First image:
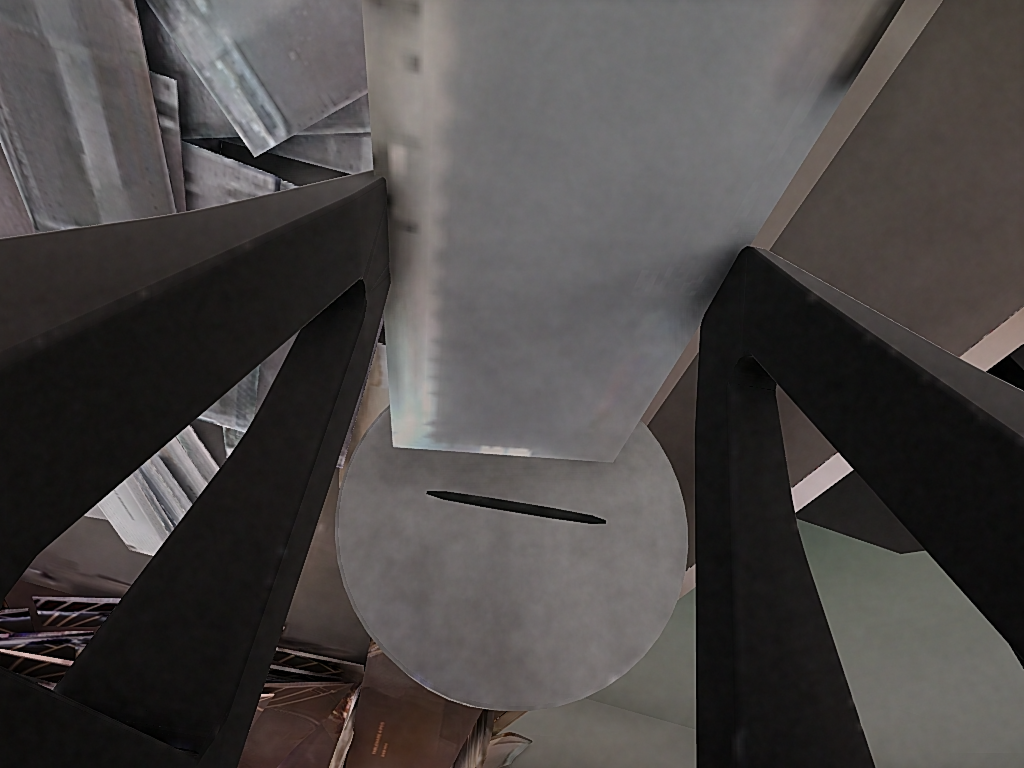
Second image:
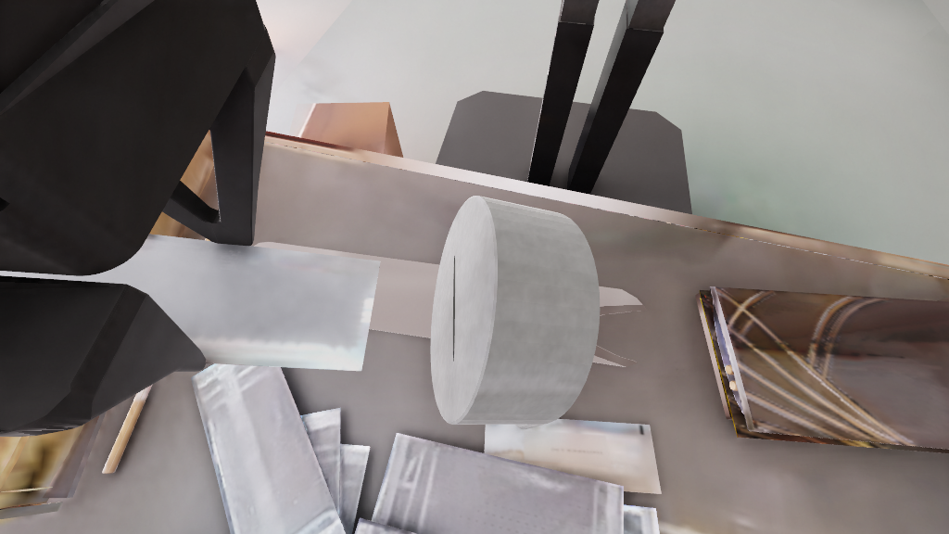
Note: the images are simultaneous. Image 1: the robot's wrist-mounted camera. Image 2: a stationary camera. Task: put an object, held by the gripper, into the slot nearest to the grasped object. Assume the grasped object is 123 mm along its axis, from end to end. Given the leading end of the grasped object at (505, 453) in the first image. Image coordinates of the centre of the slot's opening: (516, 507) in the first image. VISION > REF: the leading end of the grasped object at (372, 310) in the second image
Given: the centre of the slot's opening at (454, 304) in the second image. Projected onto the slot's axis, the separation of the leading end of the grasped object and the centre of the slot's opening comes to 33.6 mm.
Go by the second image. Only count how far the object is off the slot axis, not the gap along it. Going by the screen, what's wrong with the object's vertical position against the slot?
It's low
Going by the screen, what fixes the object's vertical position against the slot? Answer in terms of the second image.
Bring it higher
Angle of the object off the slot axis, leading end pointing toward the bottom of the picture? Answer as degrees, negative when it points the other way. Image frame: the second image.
-1
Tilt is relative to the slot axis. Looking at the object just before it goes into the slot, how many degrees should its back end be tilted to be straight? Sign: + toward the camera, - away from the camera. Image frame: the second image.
+5°
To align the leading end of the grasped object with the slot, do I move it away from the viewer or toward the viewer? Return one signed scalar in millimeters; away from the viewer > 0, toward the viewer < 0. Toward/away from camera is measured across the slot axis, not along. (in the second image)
2.0
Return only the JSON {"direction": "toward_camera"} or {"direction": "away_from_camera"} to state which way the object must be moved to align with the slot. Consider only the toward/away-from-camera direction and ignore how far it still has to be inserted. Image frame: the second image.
{"direction": "away_from_camera"}
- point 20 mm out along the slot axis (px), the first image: (526, 481)
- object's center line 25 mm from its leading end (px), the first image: (523, 389)
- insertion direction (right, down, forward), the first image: [-0.10, 0.50, 0.86]
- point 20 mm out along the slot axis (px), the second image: (407, 299)
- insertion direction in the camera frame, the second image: [0.94, 0.14, 0.30]
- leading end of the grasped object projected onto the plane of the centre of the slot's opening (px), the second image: (453, 318)
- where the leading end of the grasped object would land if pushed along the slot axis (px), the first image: (493, 502)
